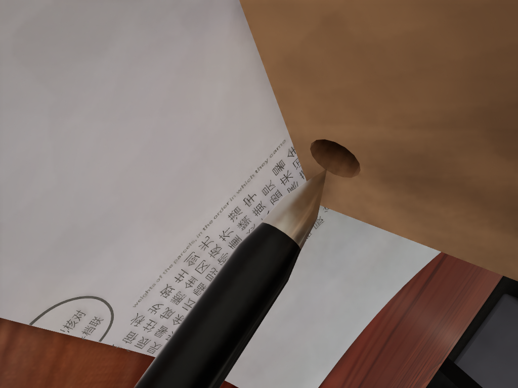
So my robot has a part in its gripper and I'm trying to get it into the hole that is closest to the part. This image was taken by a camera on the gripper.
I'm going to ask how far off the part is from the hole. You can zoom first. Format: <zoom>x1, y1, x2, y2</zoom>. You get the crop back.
<zoom>200, 90, 400, 290</zoom>
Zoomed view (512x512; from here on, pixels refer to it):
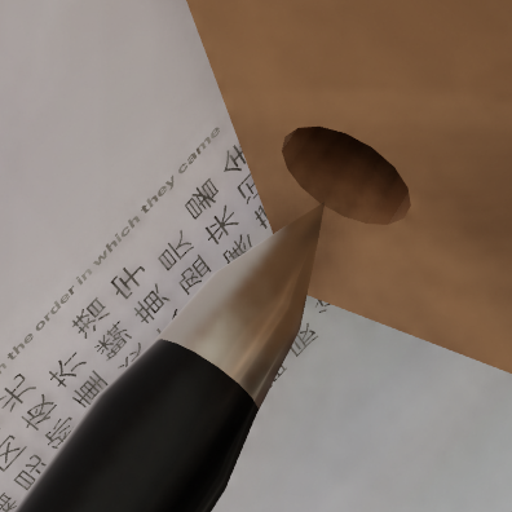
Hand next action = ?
It's lined up and straight, so push it straight in.
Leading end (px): (324, 201)
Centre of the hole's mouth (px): (344, 177)
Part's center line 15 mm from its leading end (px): (205, 377)
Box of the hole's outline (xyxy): [281, 126, 410, 224]
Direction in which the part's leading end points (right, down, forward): [0.57, -0.77, 0.30]
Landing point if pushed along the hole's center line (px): (340, 178)
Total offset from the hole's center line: 0.4 mm
